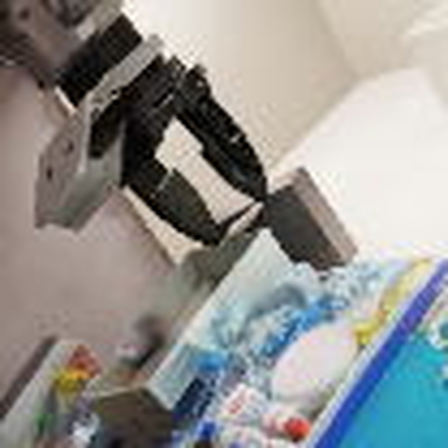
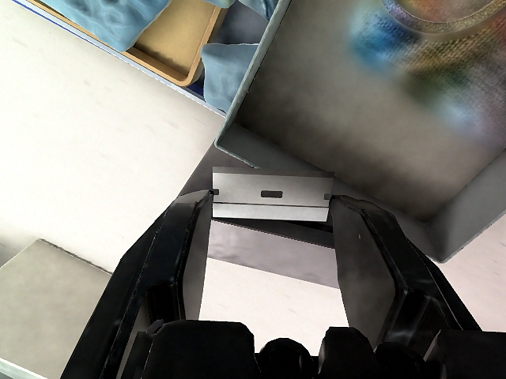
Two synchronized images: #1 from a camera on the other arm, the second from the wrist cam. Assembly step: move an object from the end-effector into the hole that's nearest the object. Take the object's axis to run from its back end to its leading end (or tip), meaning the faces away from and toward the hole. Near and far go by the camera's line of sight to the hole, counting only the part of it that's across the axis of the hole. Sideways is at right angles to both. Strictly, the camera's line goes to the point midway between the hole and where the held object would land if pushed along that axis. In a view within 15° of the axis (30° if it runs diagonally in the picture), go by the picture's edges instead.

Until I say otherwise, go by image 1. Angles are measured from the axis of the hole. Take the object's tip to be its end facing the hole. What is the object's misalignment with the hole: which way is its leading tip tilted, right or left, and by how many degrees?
Left, 3 degrees

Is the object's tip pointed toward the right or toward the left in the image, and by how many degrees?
Toward the left, 3°

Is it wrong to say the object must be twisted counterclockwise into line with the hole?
Yes

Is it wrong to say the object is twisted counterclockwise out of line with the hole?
No

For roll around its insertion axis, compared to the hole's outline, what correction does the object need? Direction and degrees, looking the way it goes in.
Clockwise 8°

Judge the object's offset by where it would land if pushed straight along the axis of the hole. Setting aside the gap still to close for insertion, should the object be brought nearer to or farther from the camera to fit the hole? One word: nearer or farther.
farther
